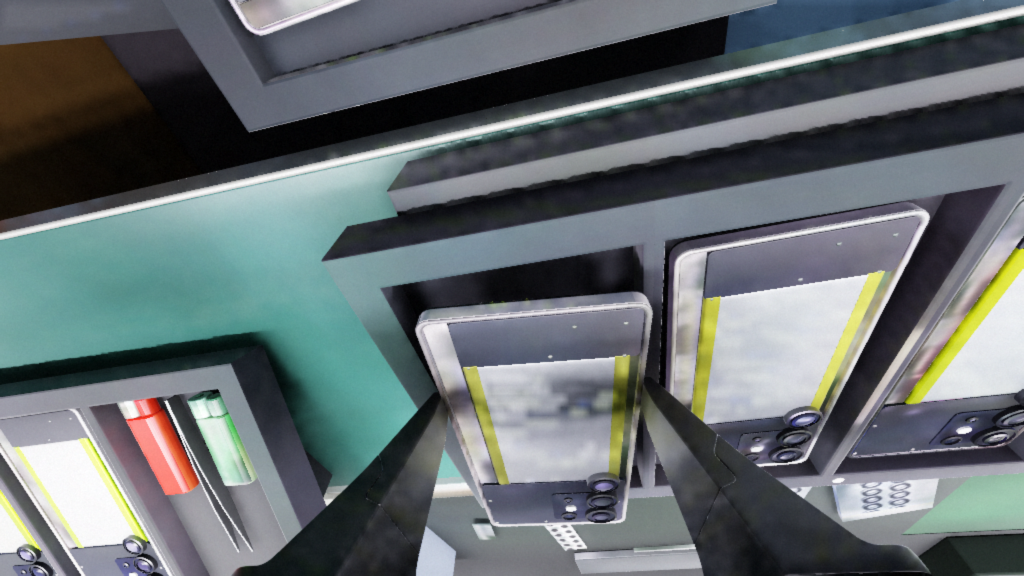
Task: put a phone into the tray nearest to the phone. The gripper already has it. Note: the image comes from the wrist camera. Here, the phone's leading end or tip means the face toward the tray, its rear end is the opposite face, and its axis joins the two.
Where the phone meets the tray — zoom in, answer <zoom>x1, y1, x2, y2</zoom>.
<zoom>300, 0, 870, 570</zoom>
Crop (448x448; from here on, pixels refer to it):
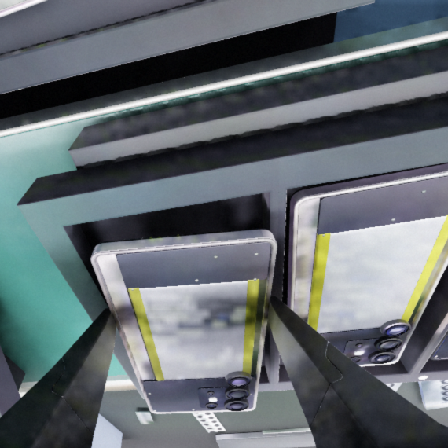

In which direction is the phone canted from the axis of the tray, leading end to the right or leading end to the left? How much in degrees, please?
0 degrees

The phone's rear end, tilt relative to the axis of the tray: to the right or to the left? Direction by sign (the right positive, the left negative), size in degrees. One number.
0

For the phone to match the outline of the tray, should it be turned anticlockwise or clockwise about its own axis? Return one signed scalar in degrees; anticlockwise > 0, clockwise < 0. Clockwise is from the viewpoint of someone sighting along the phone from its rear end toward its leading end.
5

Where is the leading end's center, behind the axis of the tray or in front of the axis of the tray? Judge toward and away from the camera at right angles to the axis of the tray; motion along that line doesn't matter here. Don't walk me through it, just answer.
Behind

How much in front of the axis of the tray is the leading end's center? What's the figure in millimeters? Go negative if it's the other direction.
-3.8

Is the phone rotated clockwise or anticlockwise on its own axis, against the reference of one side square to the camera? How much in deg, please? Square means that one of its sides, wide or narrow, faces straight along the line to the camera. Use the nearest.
2 degrees anticlockwise

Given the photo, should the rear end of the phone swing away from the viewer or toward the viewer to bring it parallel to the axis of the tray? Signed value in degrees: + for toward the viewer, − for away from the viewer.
-1
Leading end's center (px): (194, 343)
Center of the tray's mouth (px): (193, 325)
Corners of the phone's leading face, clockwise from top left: (91, 241), (272, 225), (252, 402), (152, 405)
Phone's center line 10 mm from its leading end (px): (195, 360)
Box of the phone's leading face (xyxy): [91, 225, 272, 405]
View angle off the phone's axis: 59 degrees
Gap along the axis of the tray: 9.7 mm
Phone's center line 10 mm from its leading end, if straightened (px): (194, 360)
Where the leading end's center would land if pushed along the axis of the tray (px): (193, 329)
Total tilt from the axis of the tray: 1 degree
